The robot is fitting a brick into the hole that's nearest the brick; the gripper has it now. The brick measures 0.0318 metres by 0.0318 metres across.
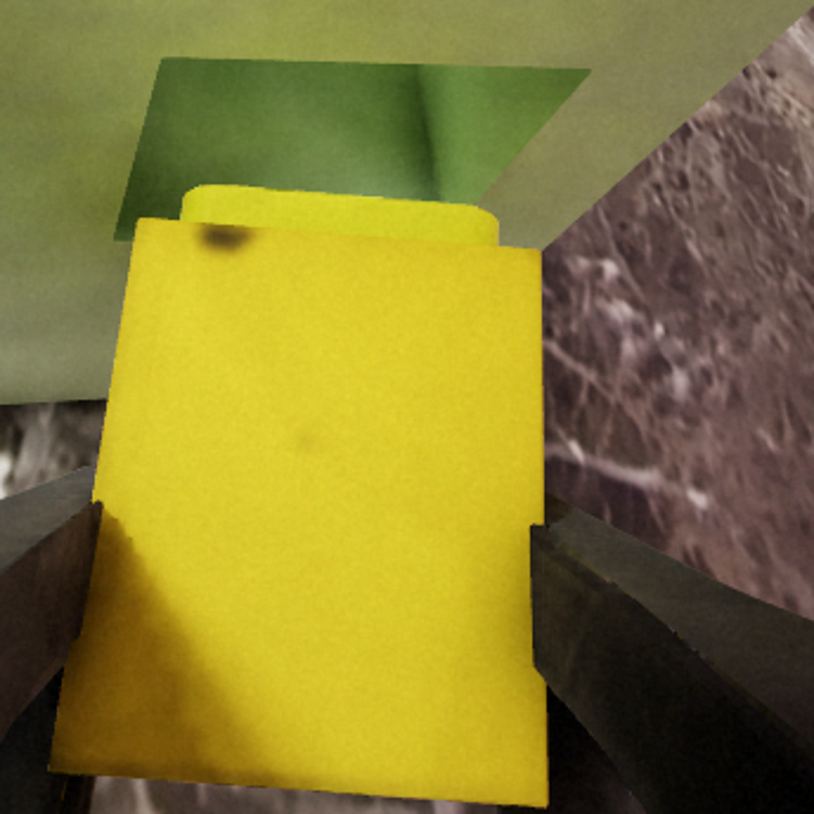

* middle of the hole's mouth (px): [331, 162]
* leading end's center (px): [336, 254]
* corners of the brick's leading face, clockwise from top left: [180, 179], [504, 205], [460, 315], [200, 294]
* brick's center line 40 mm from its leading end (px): [298, 740]
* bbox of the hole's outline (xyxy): [112, 56, 594, 241]
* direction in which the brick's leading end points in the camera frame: [0.06, -0.88, 0.47]

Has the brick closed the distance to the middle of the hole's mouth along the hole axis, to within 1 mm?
no
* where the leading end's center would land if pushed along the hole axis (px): [325, 174]

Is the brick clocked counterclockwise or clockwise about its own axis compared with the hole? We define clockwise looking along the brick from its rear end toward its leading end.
counterclockwise

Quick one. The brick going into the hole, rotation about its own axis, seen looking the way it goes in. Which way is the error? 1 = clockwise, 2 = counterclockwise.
2

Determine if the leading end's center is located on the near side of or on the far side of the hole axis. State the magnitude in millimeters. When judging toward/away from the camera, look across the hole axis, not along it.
far side, 2.3 mm

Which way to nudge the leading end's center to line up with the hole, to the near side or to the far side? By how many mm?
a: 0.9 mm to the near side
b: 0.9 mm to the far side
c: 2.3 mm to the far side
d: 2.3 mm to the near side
d

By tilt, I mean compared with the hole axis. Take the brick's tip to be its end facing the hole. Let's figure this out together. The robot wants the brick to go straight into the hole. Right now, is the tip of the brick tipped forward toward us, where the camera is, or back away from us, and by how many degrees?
Back away from us, 3 degrees.

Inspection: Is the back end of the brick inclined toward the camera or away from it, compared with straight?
The back end is inclined 3° toward the camera.

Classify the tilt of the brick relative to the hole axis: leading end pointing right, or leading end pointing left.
right

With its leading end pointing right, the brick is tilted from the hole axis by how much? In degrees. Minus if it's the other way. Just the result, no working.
11
